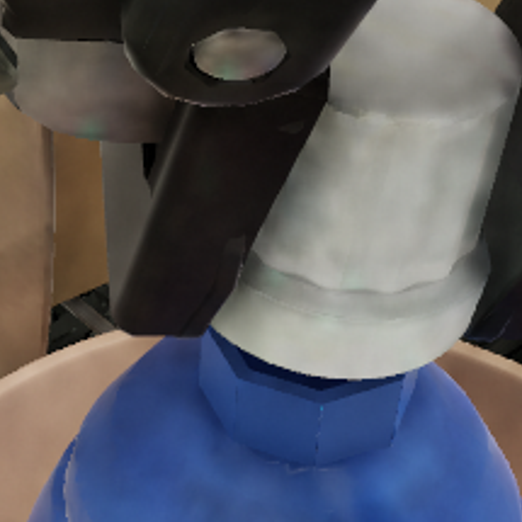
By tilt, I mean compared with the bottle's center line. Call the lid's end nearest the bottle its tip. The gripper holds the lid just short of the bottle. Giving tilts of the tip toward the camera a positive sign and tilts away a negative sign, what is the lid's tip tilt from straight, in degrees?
+3°

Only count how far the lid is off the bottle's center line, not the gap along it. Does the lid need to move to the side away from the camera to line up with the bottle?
Yes

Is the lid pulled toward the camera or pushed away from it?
pulled

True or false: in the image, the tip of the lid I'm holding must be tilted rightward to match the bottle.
True

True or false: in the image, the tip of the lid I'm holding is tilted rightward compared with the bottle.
False
